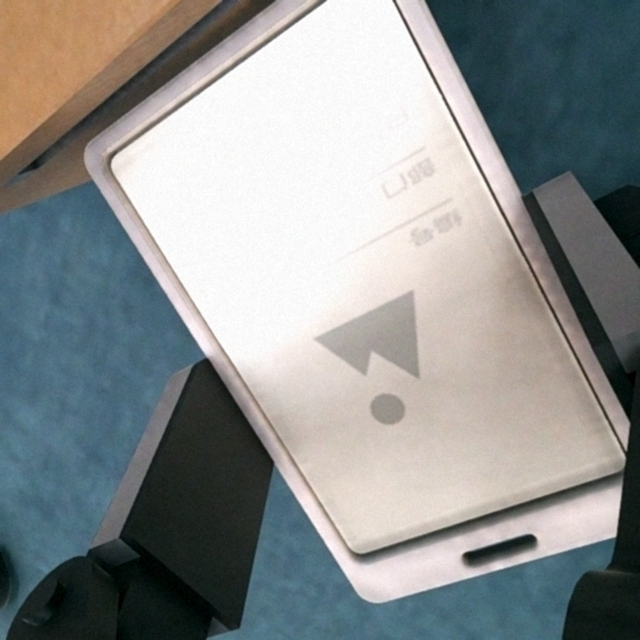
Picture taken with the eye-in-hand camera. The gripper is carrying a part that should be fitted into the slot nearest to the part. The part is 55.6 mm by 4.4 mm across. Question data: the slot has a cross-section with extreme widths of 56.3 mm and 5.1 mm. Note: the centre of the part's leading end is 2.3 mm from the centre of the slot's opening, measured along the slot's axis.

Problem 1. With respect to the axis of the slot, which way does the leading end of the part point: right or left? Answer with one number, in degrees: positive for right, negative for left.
1
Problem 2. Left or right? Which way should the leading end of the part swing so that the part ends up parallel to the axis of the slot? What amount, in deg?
1° left
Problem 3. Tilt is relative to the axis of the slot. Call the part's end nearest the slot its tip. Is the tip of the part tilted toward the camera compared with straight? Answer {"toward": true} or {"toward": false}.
{"toward": false}
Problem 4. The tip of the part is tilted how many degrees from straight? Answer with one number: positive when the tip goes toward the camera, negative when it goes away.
-3°
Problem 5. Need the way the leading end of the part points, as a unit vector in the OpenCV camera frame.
[-0.50, -0.85, -0.18]
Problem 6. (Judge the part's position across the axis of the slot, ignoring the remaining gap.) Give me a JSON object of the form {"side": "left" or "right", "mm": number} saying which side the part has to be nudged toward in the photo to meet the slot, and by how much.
{"side": "left", "mm": 12}
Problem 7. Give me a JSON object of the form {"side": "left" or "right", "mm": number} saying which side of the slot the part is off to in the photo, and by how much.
{"side": "right", "mm": 12}
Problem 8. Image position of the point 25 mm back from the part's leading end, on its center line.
(304, 204)
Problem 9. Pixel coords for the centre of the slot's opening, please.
(138, 79)
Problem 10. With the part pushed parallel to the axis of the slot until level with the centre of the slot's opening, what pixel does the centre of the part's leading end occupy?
(206, 35)
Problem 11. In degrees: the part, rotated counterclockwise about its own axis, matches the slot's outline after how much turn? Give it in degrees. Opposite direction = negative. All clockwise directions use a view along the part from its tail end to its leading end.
8
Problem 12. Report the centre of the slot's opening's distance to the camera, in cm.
9.8 cm
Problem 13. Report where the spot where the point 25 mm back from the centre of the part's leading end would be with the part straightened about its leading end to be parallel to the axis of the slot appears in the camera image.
(306, 202)
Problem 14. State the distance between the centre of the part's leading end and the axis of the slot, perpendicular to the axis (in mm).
12
